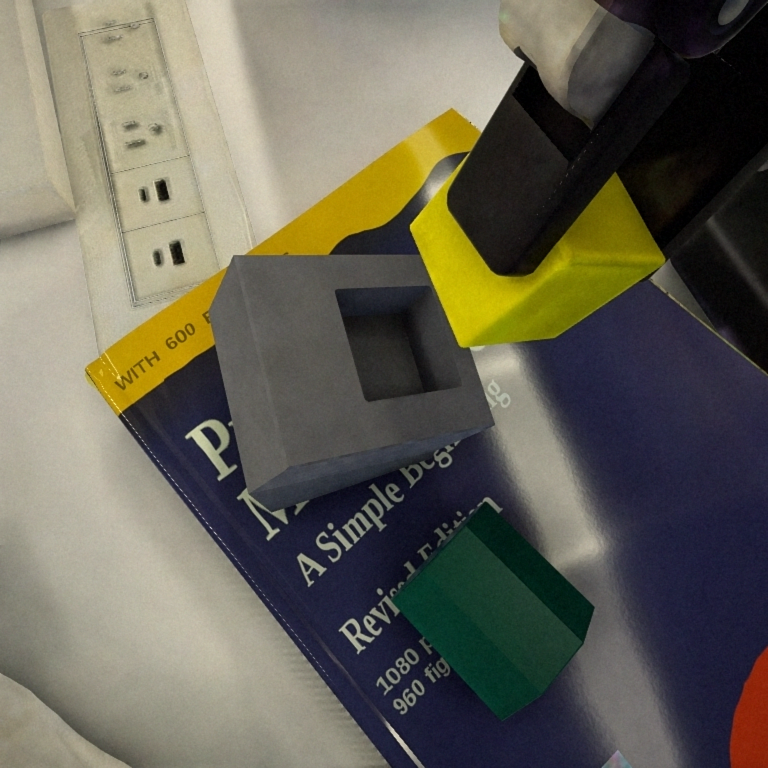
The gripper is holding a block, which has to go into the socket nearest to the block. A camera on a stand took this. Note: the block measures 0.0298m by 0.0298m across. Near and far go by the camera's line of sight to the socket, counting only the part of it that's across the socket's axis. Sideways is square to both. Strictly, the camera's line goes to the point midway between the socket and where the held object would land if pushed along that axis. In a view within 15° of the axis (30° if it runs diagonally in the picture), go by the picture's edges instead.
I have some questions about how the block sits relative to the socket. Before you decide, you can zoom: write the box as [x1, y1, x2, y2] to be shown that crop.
[210, 190, 590, 570]
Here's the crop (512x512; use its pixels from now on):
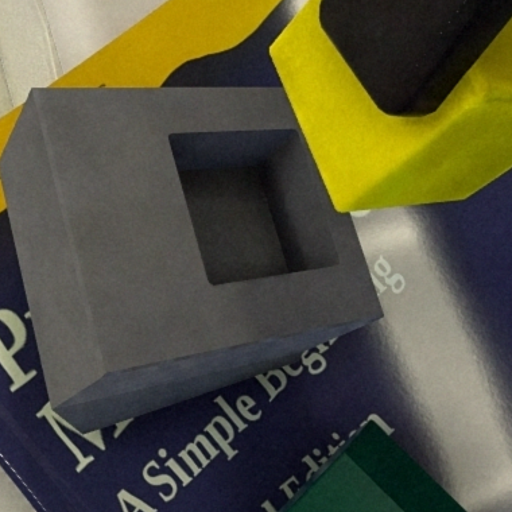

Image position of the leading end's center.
[367, 127]

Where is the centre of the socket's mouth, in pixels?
[256, 201]

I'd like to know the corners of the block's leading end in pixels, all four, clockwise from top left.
[264, 49], [394, 56], [464, 201], [334, 215]

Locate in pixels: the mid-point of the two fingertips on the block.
[452, 79]

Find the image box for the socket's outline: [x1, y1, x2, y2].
[166, 128, 341, 286]

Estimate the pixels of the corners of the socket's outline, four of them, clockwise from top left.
[166, 133], [296, 128], [341, 265], [209, 286]

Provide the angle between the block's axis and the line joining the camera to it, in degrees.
54°

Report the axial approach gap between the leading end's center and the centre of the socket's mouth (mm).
32 mm

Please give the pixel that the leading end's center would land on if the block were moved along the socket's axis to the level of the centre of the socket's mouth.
[270, 204]

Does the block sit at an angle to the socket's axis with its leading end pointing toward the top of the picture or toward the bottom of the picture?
Down

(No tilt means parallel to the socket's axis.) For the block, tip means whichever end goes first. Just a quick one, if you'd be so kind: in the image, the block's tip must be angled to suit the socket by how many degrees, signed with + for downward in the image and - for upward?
-3°

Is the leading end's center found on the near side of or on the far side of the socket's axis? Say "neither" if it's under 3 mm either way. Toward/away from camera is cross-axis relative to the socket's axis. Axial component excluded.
neither

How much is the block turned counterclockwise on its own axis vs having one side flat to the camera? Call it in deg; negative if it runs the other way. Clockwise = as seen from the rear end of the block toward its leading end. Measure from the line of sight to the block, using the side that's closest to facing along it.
-28

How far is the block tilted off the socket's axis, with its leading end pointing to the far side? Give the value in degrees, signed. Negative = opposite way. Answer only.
-6

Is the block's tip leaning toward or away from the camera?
It's leaning toward the camera.

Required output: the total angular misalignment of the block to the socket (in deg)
6°
